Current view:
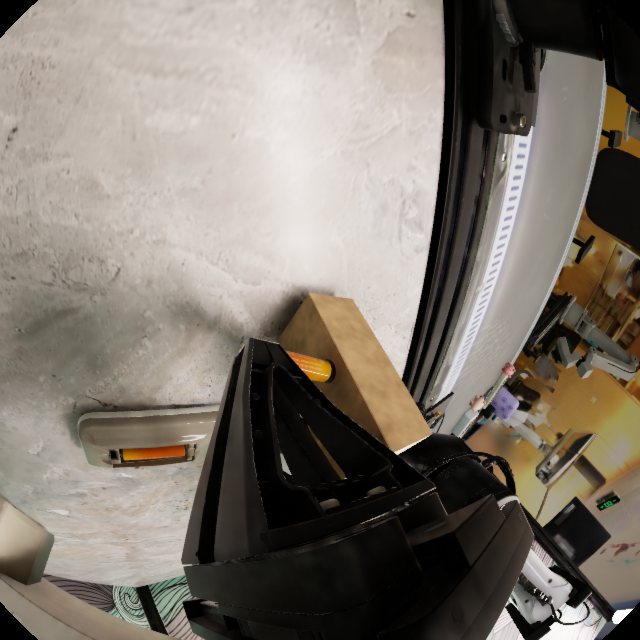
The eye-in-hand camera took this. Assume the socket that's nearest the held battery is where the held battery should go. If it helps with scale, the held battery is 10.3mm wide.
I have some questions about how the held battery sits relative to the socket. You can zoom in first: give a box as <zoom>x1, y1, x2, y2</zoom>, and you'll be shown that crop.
<zoom>280, 290, 380, 390</zoom>
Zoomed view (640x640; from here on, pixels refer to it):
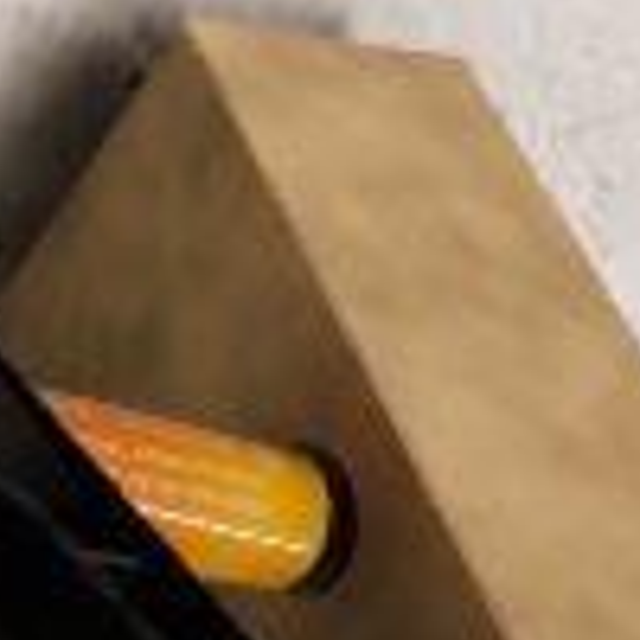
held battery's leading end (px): (287, 521)
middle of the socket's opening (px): (305, 520)
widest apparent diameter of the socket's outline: 156 px
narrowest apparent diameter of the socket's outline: 102 px
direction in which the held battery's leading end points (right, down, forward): [0.74, 0.27, 0.61]
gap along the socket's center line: 3.1 mm
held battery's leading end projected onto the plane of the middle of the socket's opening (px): (319, 519)
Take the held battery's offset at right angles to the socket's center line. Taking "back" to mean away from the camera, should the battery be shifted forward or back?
back
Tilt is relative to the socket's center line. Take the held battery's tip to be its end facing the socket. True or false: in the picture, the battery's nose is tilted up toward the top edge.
False
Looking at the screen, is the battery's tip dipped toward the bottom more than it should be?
Yes
